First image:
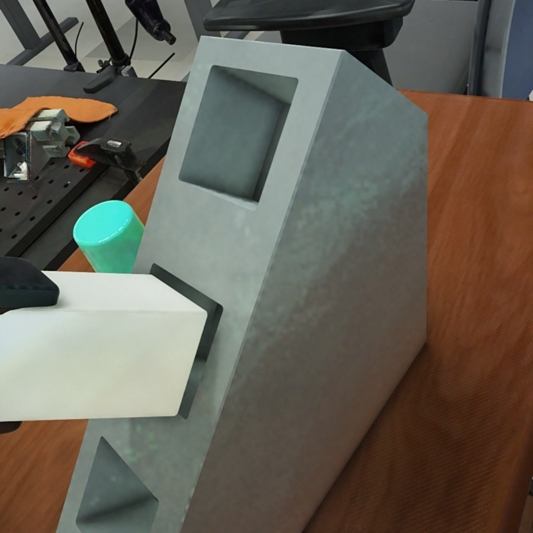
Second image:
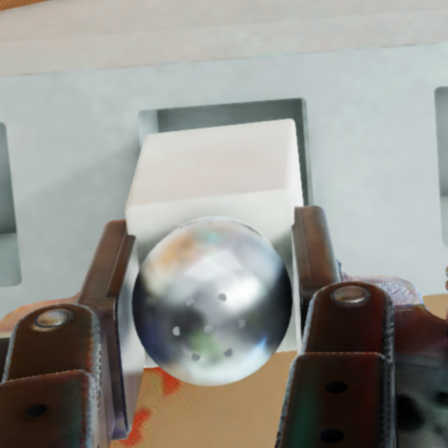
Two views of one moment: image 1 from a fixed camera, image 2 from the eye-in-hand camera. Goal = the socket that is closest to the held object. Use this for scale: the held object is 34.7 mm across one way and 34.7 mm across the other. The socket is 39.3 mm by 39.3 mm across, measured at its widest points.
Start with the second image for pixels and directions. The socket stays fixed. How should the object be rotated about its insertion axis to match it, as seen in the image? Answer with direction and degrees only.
clockwise 2 degrees
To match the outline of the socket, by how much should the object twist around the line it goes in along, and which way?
Clockwise, 2°.
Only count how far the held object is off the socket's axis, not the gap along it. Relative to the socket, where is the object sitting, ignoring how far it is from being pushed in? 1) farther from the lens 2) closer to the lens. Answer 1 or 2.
1
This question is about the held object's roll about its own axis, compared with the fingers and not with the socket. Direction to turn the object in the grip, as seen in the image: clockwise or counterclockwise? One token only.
clockwise
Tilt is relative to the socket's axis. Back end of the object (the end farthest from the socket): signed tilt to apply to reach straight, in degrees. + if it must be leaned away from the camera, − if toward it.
4°
